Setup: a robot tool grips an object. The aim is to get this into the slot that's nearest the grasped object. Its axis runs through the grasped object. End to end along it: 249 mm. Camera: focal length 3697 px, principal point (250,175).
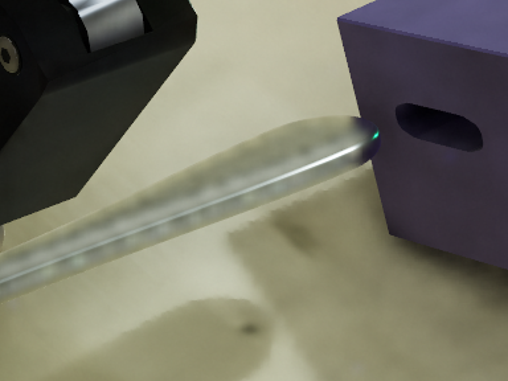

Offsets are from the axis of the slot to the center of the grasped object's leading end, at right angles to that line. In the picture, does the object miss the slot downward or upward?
It misses upward in the picture.
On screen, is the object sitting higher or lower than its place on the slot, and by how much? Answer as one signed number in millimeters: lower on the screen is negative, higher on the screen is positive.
+5.5 mm
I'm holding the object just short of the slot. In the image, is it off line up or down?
up
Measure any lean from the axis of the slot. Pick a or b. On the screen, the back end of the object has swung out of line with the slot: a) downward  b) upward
b
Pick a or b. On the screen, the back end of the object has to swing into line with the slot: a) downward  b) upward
a
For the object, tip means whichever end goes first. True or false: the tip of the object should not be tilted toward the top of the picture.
False
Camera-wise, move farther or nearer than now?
Nearer
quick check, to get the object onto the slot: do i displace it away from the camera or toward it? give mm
toward the camera, 4.7 mm
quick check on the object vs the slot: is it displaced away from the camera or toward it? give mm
away from the camera, 4.7 mm
